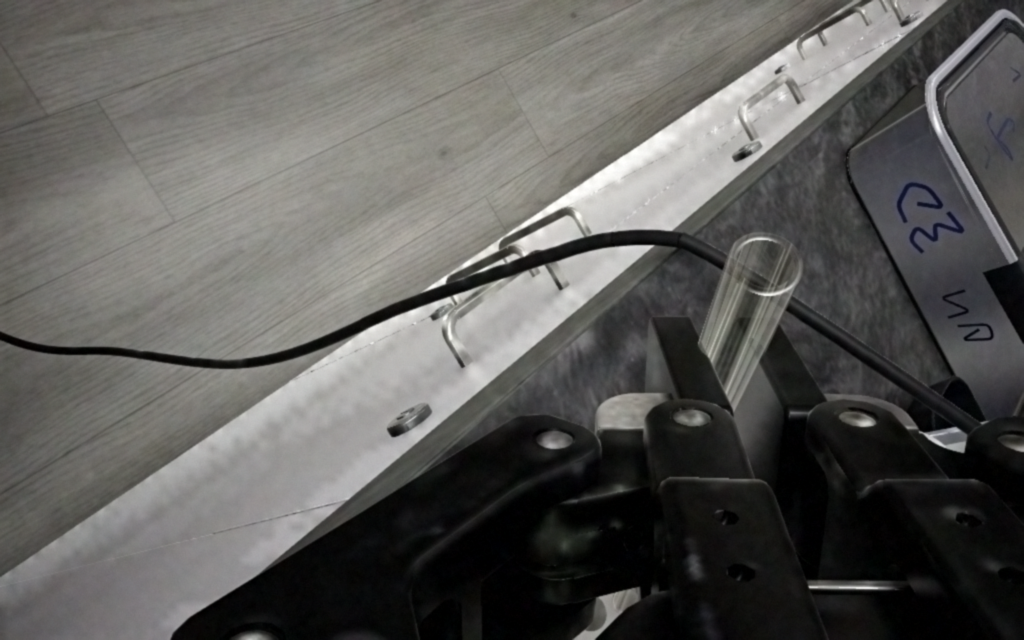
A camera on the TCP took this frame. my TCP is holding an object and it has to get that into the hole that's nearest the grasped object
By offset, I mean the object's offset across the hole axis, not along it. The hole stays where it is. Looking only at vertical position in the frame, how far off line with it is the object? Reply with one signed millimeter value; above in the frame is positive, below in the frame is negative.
+3.7 mm
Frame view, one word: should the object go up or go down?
down
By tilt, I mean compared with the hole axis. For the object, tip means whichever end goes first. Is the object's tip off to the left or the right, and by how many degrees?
The right, 18°
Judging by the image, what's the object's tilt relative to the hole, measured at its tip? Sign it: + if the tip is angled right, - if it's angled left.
18°
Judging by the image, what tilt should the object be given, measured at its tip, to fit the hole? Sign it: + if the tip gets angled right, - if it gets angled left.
-18°
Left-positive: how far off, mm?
-12.9 mm
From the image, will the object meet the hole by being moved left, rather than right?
Yes
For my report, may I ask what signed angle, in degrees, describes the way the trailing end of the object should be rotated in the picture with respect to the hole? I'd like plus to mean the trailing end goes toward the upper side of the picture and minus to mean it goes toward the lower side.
+6°
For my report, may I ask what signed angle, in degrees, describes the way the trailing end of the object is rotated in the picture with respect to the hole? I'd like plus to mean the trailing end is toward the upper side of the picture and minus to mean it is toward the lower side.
-6°
